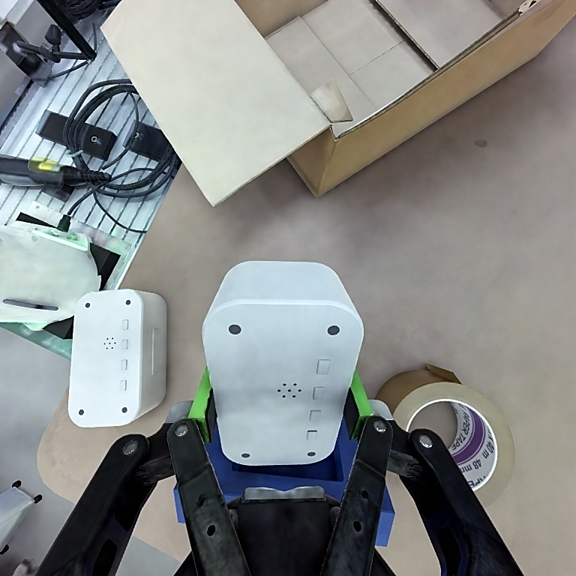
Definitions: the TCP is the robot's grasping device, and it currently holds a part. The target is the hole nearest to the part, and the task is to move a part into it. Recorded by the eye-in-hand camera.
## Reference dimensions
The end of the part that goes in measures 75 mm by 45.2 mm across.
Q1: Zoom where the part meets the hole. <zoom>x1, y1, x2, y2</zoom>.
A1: <zoom>160, 220, 500, 560</zoom>
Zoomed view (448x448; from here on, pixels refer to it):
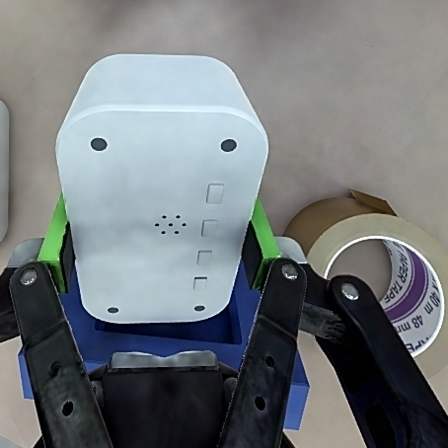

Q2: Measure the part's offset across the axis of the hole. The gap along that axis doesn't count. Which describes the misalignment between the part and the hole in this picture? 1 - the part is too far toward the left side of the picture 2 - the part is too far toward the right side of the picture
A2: 1

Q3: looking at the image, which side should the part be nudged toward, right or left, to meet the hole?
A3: right

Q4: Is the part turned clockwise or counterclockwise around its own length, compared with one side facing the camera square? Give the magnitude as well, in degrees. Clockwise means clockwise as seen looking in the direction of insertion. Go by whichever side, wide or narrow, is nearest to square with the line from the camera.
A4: Counterclockwise, 3°

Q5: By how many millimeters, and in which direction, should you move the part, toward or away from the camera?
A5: 2 mm away from the camera

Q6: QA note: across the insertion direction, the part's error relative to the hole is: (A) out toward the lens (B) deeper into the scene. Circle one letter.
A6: A

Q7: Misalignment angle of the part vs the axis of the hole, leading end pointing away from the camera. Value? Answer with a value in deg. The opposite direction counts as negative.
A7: 12

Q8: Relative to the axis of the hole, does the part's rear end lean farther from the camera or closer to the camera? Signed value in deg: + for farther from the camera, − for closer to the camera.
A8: -12

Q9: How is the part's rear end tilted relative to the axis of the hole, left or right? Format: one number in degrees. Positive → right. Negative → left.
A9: 1

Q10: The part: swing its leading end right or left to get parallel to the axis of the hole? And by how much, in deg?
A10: Right, 1°

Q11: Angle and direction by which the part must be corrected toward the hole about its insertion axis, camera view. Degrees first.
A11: 7° clockwise
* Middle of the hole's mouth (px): [170, 293]
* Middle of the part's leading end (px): [155, 280]
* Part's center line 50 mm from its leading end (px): [158, 225]
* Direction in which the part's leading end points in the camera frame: [-0.04, 0.88, 0.48]
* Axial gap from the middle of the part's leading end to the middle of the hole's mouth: 13 mm
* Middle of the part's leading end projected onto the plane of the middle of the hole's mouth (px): [155, 296]
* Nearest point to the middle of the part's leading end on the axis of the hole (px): [170, 277]
